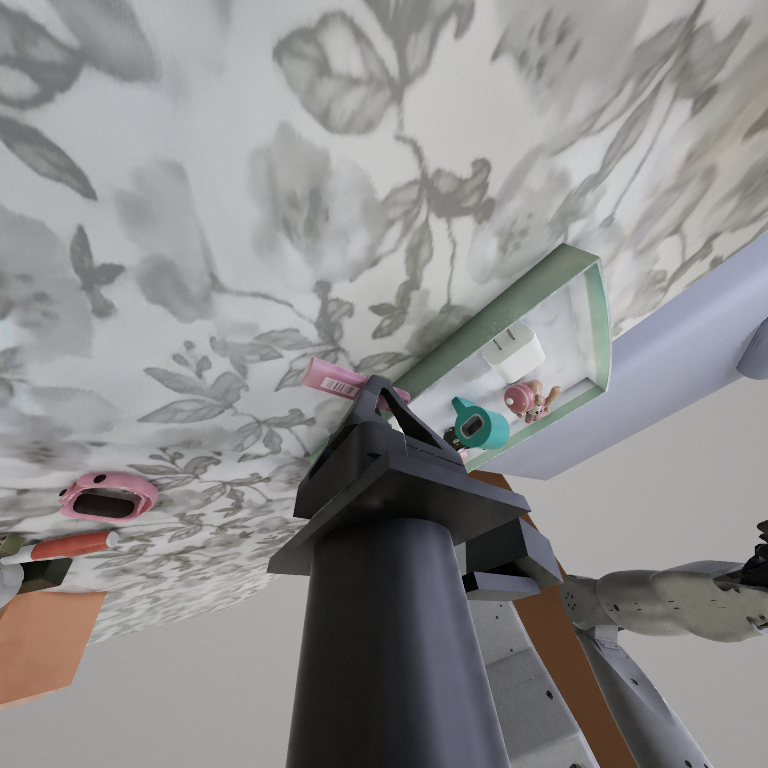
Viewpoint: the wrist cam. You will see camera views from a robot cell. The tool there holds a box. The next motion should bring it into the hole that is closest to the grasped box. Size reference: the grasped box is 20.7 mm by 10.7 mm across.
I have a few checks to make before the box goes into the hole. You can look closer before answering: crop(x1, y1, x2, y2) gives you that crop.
crop(280, 280, 540, 540)
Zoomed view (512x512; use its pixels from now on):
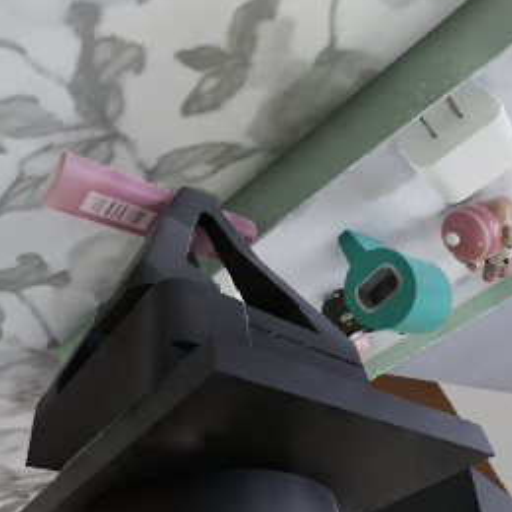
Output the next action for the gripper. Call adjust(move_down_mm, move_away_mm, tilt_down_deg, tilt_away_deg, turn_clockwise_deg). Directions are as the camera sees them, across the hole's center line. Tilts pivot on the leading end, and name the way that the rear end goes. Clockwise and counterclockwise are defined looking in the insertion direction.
adjust(6.0, -3.0, 5, -5, -2)
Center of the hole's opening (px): (377, 287)
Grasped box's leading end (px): (243, 243)
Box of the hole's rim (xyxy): [358, 267, 398, 308]
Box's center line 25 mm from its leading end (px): (192, 226)
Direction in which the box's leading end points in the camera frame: [0.81, 0.31, 0.49]
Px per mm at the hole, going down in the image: 2.0
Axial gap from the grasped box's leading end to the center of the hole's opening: 91.0 mm
